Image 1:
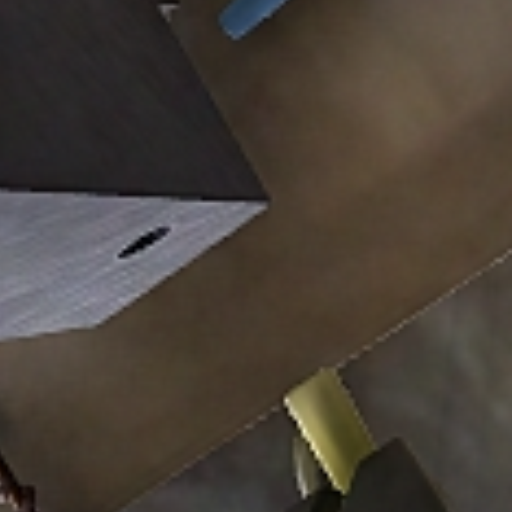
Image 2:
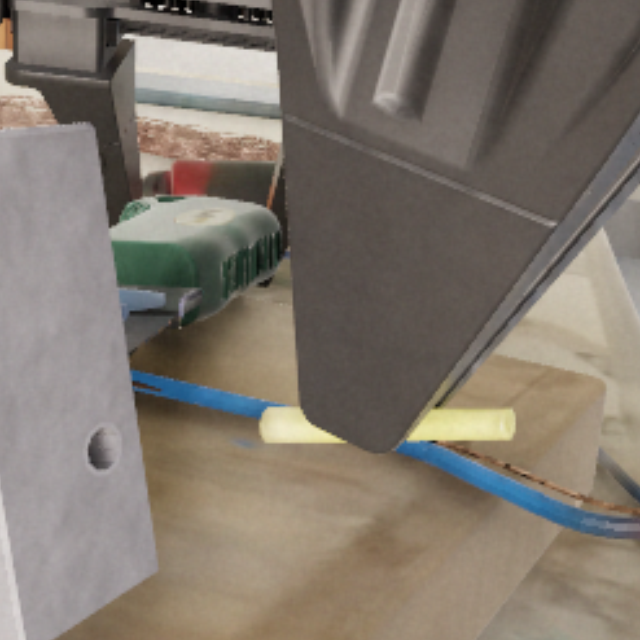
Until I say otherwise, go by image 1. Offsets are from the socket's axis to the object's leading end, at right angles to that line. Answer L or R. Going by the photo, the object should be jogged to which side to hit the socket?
L
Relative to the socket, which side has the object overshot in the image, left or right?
Right
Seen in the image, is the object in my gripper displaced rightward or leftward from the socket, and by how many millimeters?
Rightward, 6 mm
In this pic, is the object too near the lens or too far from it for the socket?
Too near
